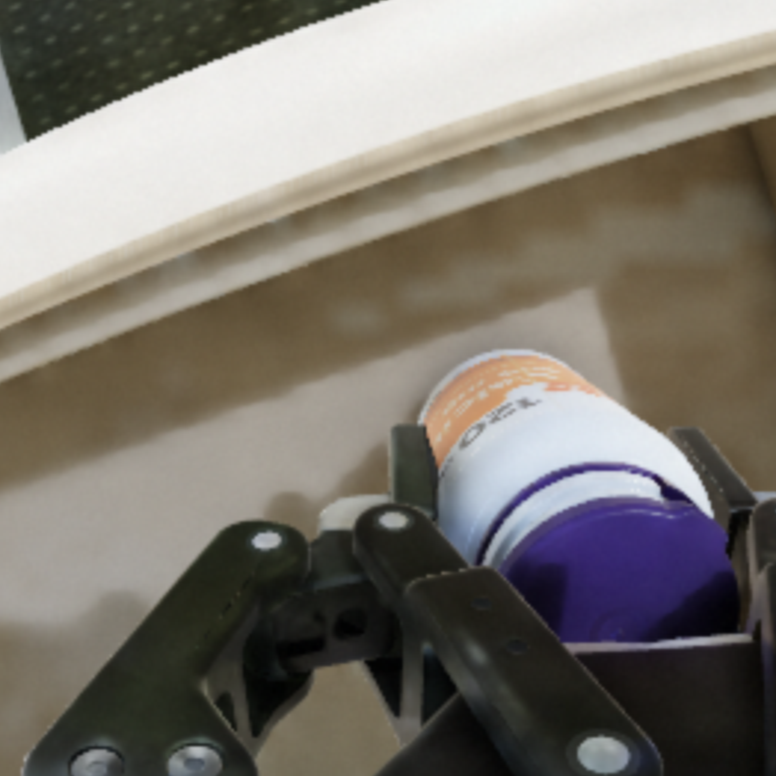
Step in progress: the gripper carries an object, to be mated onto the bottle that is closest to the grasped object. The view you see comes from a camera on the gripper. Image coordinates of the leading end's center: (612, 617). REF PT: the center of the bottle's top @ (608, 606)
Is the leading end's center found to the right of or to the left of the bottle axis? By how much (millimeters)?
0 mm
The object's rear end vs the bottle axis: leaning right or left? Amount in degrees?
Right, 1°
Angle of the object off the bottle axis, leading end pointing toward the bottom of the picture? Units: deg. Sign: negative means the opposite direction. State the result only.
0
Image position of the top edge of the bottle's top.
(617, 494)
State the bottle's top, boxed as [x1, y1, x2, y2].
[493, 495, 715, 706]
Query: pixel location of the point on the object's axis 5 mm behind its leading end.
(621, 632)
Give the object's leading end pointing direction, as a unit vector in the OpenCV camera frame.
[-0.04, -0.17, 0.98]
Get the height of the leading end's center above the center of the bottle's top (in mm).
3 mm
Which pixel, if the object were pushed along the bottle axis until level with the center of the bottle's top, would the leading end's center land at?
(607, 610)
